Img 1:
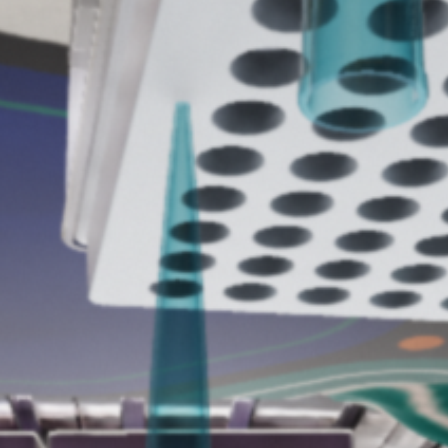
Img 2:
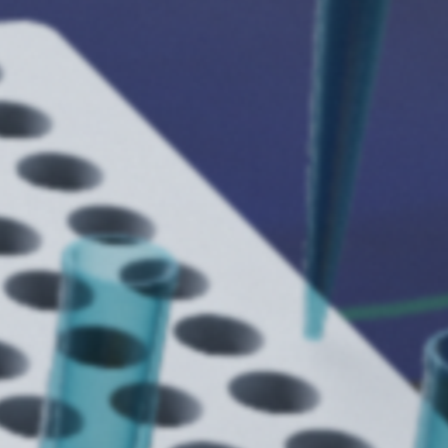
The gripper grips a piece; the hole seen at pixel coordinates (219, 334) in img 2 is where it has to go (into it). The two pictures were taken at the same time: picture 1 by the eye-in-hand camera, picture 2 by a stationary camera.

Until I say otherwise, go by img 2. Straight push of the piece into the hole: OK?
No. Swing the piece's rear end 2.1 degrees closer to the camera, pivoting on its leading end. Shift the piece 7.6 mm left. Then push it straight in.
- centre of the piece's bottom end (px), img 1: (182, 104)
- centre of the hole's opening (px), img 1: (248, 118)
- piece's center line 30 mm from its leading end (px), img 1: (179, 398)
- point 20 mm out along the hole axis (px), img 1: (249, 306)
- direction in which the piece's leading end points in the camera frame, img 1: [0.01, -0.99, 0.10]
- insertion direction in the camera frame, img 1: [0.00, -0.99, 0.14]
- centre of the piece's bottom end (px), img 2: (312, 337)
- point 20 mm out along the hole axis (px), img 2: (248, 113)
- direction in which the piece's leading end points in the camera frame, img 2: [-0.09, 0.92, 0.38]
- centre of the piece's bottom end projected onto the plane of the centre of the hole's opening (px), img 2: (312, 340)
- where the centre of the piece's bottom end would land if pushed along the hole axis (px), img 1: (182, 102)
